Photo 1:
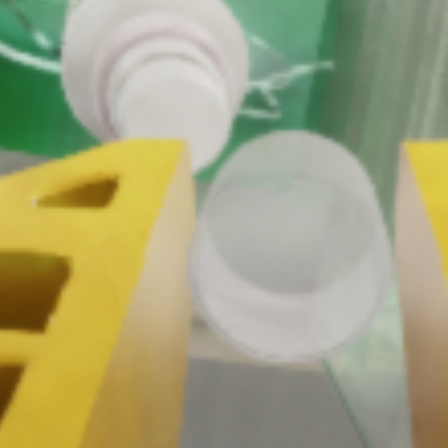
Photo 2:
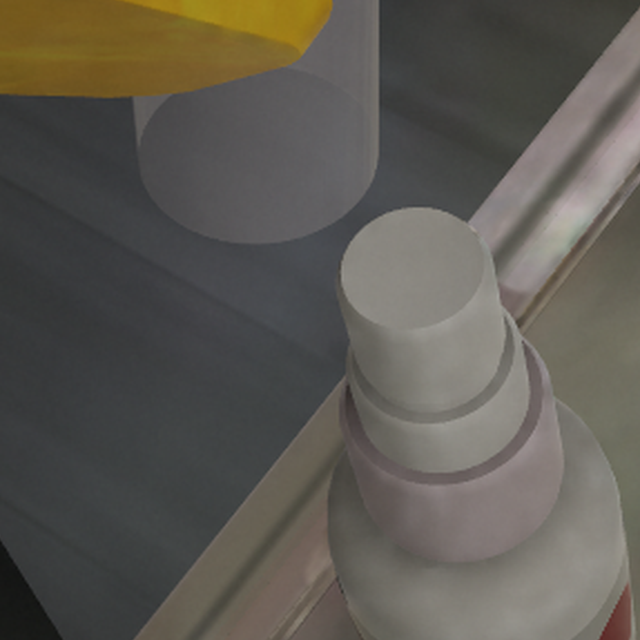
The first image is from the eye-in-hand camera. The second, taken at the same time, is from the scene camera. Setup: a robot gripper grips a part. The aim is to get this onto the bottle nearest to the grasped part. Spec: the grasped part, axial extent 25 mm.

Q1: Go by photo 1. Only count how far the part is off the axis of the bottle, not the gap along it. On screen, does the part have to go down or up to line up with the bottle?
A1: Up
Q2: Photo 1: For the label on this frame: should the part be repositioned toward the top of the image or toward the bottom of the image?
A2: Top
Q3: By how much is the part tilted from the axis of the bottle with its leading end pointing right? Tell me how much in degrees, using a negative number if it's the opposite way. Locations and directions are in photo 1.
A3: 9
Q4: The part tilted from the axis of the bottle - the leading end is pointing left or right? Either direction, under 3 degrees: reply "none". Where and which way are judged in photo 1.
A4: right
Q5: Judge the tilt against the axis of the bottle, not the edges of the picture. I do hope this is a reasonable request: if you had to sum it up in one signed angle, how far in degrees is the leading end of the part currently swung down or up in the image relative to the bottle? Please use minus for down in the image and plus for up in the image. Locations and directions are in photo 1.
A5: -5°
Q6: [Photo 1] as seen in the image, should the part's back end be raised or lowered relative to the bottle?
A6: it should be lowered.
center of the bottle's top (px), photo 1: (175, 125)
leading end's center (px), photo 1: (291, 213)
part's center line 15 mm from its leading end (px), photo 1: (290, 245)
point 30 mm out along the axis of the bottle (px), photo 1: (194, 188)
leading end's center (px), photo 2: (258, 151)
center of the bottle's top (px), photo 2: (412, 266)
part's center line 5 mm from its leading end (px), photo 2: (255, 100)
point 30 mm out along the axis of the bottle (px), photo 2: (360, 23)
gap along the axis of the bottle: 25.9 mm
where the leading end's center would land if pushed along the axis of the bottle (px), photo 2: (316, 347)
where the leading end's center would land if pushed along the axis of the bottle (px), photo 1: (258, 156)
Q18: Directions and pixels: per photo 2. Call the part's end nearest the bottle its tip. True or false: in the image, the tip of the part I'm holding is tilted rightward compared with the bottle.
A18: False
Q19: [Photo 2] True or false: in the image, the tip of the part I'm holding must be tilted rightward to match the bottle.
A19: True
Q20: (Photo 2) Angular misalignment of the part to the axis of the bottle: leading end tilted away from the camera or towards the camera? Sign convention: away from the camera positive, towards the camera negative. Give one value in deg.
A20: -4
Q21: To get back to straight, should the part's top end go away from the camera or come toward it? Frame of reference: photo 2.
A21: Toward
